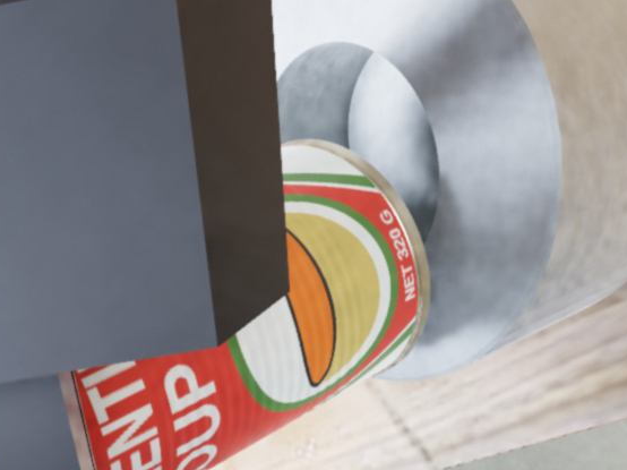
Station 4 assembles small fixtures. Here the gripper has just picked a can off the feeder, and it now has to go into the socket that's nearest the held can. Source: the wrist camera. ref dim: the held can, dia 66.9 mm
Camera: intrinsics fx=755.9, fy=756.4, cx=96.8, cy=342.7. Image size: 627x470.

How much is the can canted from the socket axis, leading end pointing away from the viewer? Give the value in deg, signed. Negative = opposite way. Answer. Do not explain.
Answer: 2
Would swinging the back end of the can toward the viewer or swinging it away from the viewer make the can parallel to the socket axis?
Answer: Away
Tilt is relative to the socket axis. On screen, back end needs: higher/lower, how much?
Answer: Higher, 4°
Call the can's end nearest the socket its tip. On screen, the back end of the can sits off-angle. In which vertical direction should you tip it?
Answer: Up
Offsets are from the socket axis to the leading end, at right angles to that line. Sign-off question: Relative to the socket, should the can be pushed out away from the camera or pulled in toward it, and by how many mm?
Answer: Out away from the camera, 3 mm
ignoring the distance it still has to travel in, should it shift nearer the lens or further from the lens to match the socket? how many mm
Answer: further from the lens, 3 mm
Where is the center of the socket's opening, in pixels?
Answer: x=338, y=168
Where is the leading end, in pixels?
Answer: x=324, y=261
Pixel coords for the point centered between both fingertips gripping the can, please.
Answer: x=97, y=349
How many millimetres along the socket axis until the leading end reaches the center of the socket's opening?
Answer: 17 mm
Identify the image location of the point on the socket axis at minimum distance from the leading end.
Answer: x=292, y=183
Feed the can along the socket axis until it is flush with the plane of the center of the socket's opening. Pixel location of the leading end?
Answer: x=370, y=243
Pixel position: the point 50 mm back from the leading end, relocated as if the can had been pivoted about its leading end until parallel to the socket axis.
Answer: x=171, y=317
